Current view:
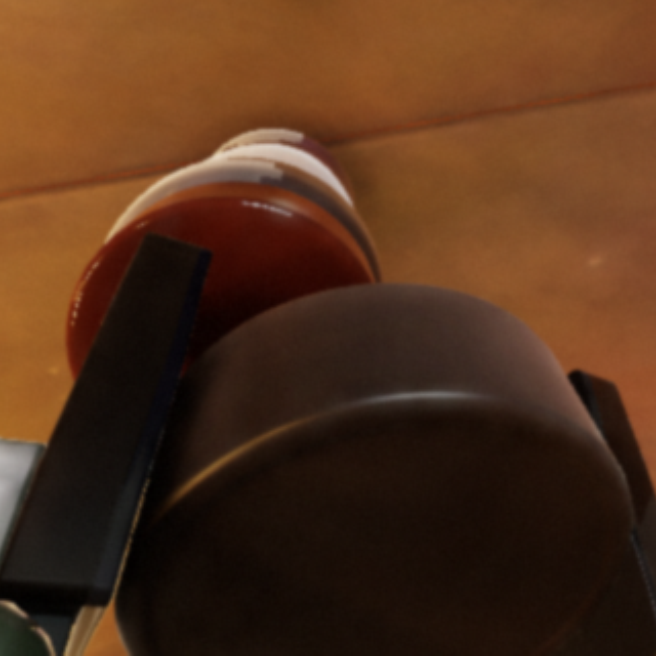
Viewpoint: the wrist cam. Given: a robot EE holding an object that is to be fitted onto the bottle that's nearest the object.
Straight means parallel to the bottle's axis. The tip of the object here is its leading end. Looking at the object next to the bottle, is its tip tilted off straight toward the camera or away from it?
Its tip is tilted off toward the camera.

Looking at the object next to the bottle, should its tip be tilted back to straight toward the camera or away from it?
Its tip should be tilted back away from the camera.

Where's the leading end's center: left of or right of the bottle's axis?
Right

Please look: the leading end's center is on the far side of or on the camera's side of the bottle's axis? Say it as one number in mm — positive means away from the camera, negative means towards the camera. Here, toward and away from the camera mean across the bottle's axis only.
7.3

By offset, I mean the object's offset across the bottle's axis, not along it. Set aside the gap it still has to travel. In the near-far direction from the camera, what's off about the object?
It's too far from the camera.
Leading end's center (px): x=374, y=456
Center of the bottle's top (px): x=232, y=352
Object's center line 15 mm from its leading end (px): x=391, y=564
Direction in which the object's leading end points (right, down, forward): [-0.21, -0.50, 0.84]
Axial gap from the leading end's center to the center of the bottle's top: 13.4 mm
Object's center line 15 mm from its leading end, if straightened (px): x=387, y=540
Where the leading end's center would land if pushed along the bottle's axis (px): x=366, y=403
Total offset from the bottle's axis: 19.6 mm
